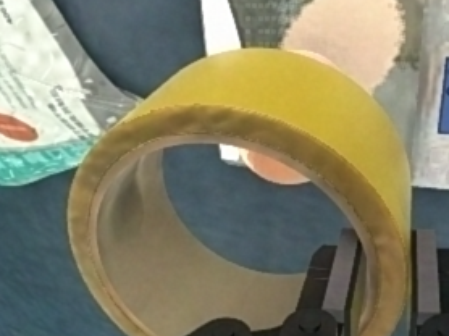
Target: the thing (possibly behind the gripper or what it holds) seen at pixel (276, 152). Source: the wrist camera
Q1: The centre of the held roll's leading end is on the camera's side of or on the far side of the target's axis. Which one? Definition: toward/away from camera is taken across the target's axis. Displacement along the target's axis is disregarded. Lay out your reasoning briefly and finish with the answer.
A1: Leading end at (267, 184), target at (276, 152)
Gap along the axis ≈ 15.0 mm
Pushed straight on, it lands at (278, 159)
Its miss has a component of 5.0 px away from the camera
Scale that way ≈ 1.97 px/mm
Offset = 5.0 / 1.97 = 2.5 mm
Answer: Far side
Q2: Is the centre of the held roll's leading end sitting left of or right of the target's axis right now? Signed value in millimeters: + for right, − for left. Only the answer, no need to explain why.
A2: 1.8
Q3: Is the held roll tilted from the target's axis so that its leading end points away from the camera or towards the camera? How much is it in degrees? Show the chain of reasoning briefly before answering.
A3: Leading end at (267, 184)
50 mm back along its center line: (226, 268)
If it were straight, that would be at (218, 290)
The difference has a component of 20.9 px towards the camera
At about 1.9 px/mm, that's 20.9 / 1.9 = 11.0 mm
Its back end leans asin(11.0 / 50) = 13° that way, so its leading end points away from the camera
Answer: Away, 13 degrees
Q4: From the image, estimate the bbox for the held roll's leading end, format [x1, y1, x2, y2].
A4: [136, 48, 410, 294]
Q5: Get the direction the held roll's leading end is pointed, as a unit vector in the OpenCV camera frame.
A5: [0.20, -0.31, 0.93]
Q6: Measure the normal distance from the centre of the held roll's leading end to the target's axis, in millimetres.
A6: 3.1 mm
